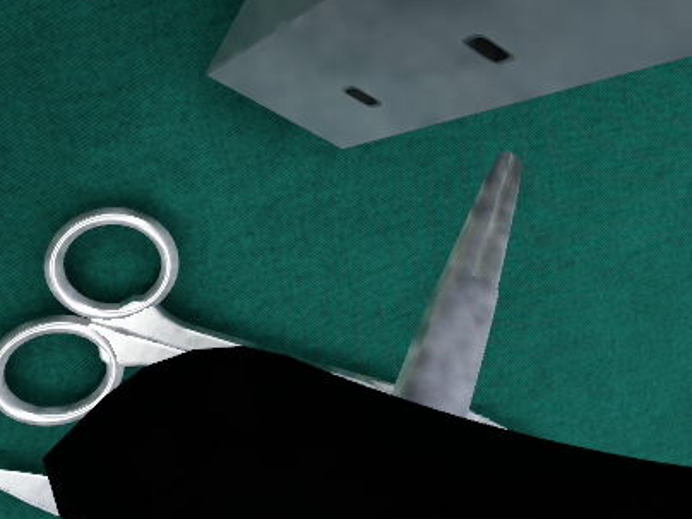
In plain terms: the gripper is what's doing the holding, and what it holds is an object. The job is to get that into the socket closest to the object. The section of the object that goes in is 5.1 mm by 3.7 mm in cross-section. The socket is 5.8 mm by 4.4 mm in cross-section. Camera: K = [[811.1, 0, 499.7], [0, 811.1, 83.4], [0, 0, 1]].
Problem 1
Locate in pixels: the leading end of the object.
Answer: [510, 155]
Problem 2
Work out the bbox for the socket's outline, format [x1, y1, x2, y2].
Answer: [467, 37, 509, 61]
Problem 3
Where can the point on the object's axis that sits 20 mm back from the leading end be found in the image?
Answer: [466, 287]
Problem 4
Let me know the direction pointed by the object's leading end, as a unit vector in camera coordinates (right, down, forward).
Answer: [0.25, -0.65, 0.71]
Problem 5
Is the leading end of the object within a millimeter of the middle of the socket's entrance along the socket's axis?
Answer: No
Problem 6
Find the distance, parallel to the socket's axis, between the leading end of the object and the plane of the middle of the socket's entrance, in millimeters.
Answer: 15.7 mm
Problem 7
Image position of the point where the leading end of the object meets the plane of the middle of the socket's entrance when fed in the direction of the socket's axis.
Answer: [547, 51]
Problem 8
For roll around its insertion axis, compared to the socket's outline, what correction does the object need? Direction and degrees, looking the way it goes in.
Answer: Clockwise 16°
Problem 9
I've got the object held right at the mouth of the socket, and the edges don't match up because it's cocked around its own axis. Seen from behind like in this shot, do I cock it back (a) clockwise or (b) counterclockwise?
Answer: a
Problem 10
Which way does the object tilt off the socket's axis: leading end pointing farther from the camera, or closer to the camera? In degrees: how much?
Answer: 21 deg farther
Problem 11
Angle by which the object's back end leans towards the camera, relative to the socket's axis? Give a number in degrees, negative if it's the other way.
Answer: 21
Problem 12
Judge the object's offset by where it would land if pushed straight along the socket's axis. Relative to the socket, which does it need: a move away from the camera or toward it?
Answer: away
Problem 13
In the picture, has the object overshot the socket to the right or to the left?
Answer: It has overshot to the right.
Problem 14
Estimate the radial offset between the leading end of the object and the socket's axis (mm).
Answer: 9.4
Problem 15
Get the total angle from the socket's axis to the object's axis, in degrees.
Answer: 21
